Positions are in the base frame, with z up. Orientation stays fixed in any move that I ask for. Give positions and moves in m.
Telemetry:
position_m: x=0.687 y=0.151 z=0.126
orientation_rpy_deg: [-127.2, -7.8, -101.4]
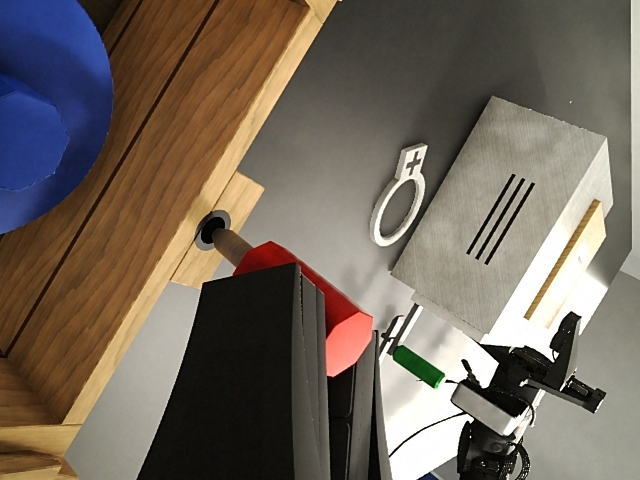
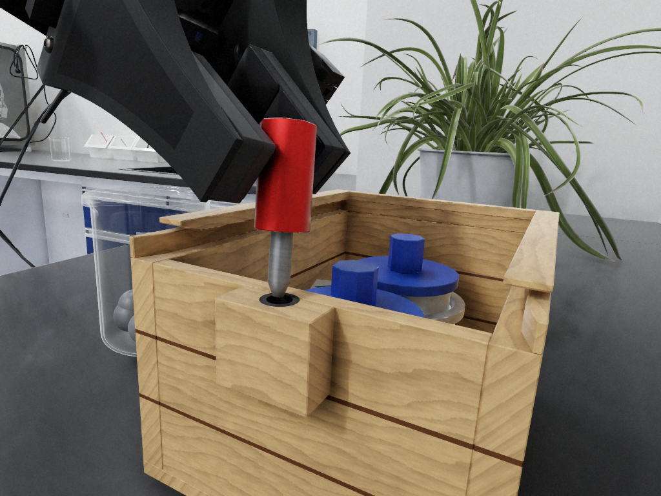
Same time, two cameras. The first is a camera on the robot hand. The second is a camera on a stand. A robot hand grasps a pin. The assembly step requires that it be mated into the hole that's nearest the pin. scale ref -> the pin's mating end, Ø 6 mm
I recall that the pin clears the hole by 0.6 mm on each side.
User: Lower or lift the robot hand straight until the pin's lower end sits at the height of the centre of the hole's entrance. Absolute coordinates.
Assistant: x=0.687 y=0.151 z=0.125
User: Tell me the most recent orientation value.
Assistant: [-127.2, -7.8, -101.4]
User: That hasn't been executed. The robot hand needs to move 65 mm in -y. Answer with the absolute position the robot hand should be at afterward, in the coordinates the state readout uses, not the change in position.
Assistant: x=0.687 y=0.086 z=0.126
